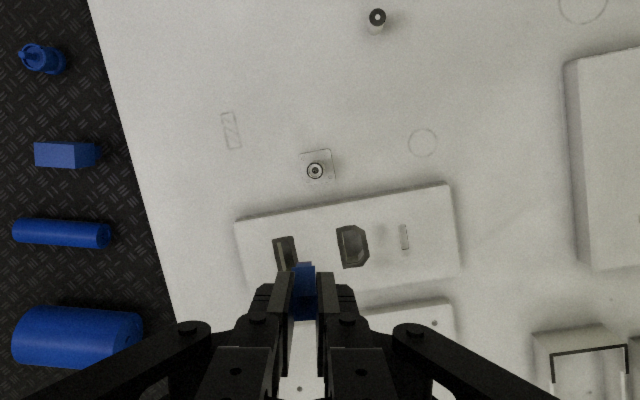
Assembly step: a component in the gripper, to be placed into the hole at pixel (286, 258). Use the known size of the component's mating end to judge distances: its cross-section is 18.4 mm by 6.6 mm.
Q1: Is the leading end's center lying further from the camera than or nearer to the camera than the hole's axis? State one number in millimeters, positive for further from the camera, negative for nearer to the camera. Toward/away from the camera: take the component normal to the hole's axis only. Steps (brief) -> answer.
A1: Leading end at (305, 281), hole at (286, 258)
Gap along the axis ≈ 41.7 mm
Pushed straight in, it lands at (313, 251)
Its miss has a component of 15.2 px nearer to the camera
Scale that way ≈ 1.74 px/mm
Offset = 15.2 / 1.74 = 8.7 mm
So: -8.7
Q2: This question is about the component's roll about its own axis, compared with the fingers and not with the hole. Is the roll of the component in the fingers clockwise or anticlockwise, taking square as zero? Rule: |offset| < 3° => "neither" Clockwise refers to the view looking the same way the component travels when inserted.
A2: Anticlockwise
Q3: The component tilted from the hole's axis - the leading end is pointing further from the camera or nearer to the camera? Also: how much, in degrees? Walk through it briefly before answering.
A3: Leading end at (305, 281)
20 mm back along its center line: (305, 301)
If it were straight, that would be at (300, 302)
The difference has a component of 1.9 px nearer to the camera
At about 2.4 px/mm, that's 1.9 / 2.4 = 0.8 mm
Its rear end leans asin(0.8 / 20) = 2° that way, so its leading end points further from the camera
So: 2° further
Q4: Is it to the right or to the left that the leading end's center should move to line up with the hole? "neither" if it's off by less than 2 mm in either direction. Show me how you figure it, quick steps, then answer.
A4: Leading end at (305, 281), hole at (286, 258)
Gap along the axis ≈ 41.7 mm
Pushed straight in, it lands at (313, 251)
Its miss has a component of 23.0 px to the right
Scale that way ≈ 1.83 px/mm
Offset = 23.0 / 1.83 = 12.6 mm
So: Left
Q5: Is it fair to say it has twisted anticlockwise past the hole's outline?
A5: No
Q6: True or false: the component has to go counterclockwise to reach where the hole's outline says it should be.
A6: True.
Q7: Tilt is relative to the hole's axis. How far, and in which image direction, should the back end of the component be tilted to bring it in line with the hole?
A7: 4° to the left
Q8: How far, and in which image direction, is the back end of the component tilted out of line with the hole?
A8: 4° to the right
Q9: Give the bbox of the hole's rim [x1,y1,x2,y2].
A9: [277, 240, 295, 275]
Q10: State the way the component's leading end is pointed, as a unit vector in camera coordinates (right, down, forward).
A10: [-0.02, -0.17, 0.98]
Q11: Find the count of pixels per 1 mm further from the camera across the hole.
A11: 1.7
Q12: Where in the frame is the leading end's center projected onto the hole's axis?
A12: (272, 290)
